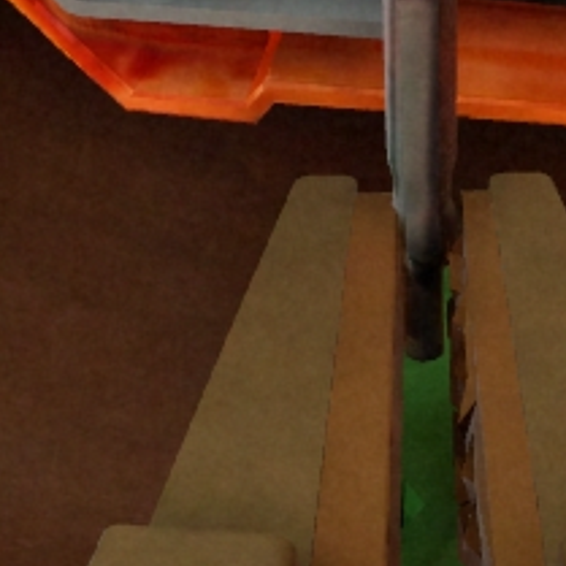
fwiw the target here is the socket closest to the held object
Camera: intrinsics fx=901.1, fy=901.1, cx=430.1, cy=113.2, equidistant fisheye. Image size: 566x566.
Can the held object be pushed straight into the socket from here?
No. Tilt the held object's rear end 4° right, pivoting on its leading end. Shift the held object 2.2 mm left and 3.8 mm toward the camera. Then slide it straight in.
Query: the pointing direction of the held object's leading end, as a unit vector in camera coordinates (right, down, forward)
[0.01, 0.92, 0.39]
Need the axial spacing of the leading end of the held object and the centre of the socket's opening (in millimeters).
12.7
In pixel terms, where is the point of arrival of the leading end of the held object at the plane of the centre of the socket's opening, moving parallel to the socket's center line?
(416, 471)
